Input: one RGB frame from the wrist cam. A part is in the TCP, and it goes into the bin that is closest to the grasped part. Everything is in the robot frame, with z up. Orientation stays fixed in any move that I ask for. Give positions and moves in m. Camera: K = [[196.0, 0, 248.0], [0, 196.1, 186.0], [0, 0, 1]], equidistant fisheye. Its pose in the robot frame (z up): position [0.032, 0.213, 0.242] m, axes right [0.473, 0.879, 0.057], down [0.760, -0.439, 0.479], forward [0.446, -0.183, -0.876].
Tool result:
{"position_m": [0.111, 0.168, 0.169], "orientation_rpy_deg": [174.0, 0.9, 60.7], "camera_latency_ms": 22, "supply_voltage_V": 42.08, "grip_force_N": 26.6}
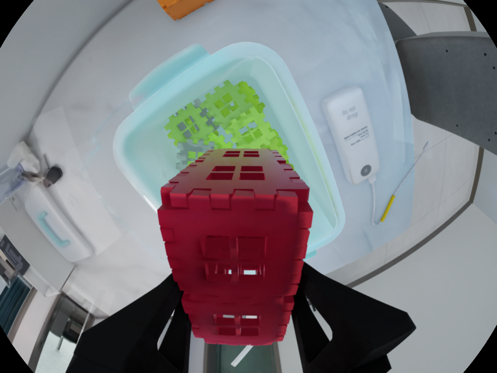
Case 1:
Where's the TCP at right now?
[0.111, 0.168, 0.169]
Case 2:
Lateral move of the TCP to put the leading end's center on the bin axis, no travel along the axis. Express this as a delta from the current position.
[0.000, -0.001, 0.000]
